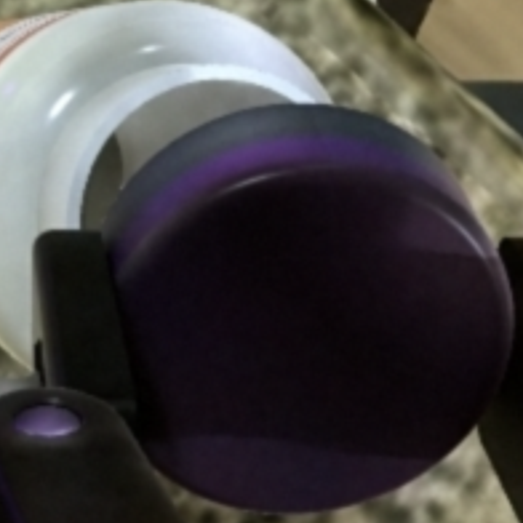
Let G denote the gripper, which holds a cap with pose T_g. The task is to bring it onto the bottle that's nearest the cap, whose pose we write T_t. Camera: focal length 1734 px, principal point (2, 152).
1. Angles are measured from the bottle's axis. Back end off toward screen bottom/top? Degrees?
Toward screen bottom, 25°
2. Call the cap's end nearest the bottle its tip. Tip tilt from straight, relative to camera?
2° away from the camera.
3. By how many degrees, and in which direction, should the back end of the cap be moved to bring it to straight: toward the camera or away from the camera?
2°, away from the camera
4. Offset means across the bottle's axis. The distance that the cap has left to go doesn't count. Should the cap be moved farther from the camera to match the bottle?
No
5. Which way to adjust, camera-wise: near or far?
Near.
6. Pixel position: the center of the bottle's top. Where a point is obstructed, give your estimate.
(219, 222)
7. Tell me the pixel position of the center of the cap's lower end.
(282, 278)
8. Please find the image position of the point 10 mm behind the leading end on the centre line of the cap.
(300, 332)
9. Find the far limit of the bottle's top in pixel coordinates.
(362, 265)
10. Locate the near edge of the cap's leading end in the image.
(99, 222)
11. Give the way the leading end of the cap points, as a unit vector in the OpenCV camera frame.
[-0.02, -0.44, 0.90]
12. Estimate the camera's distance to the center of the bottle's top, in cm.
18.8 cm
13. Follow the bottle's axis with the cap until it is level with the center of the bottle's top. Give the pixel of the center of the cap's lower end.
(239, 264)
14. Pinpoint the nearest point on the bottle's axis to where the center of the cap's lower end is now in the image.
(262, 233)
